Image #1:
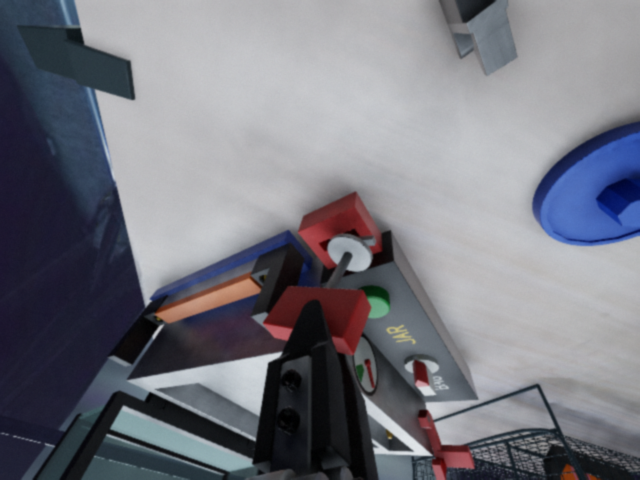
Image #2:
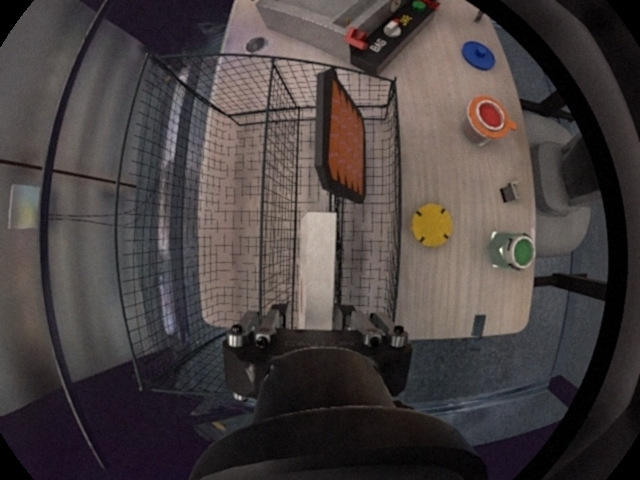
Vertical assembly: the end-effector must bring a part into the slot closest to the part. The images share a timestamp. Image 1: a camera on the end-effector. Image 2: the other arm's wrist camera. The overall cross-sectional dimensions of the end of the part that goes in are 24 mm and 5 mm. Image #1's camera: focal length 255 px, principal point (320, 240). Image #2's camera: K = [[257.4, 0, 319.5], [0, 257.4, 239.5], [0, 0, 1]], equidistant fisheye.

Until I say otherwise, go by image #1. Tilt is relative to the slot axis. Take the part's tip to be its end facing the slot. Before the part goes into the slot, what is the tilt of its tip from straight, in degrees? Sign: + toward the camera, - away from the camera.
+3°
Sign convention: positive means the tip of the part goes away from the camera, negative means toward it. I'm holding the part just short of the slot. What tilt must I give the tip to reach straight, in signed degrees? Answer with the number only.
3
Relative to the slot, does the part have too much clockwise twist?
Yes.
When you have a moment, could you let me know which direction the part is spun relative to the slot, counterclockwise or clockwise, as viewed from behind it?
Clockwise
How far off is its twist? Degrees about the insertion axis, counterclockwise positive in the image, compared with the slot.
-7
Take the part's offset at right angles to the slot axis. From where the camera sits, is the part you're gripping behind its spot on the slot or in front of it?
In front
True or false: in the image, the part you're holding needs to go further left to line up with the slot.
True
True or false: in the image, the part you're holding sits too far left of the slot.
False
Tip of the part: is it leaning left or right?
Right.
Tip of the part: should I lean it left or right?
Left.
